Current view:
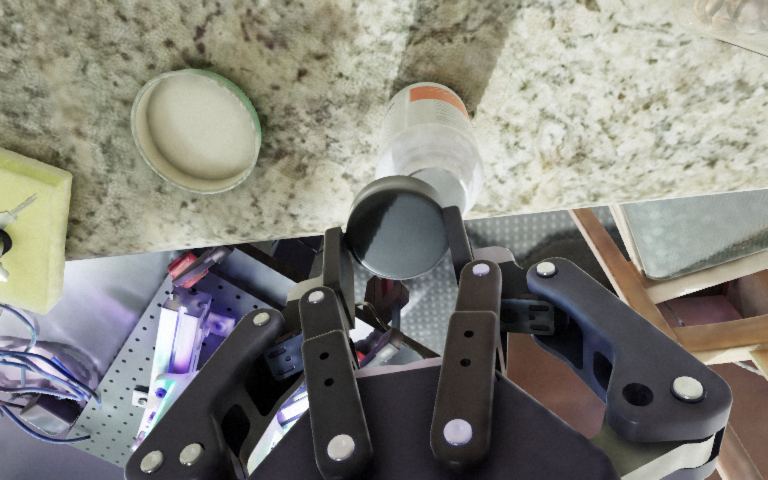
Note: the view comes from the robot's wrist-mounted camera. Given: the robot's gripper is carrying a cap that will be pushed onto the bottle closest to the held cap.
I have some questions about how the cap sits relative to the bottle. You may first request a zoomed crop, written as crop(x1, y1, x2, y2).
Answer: crop(280, 40, 550, 310)
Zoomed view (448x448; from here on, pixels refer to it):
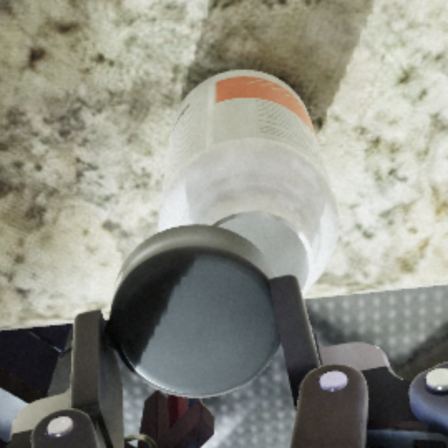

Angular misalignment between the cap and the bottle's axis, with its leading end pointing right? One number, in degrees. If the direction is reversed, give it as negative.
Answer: -0.8

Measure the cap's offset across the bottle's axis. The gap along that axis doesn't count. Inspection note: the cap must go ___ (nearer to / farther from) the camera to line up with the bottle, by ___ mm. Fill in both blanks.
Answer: Nearer to, 1.0 mm

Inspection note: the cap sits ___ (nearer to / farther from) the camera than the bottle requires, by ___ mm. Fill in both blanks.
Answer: Farther from, 1.0 mm
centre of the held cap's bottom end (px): (196, 299)
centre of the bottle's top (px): (251, 268)
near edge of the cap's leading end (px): (193, 223)
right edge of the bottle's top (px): (314, 267)
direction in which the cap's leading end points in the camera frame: [0.03, -0.51, 0.86]
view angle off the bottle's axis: 26.8 degrees
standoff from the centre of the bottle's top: 13.7 mm
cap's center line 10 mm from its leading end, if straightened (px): (195, 320)
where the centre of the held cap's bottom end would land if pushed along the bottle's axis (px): (197, 273)
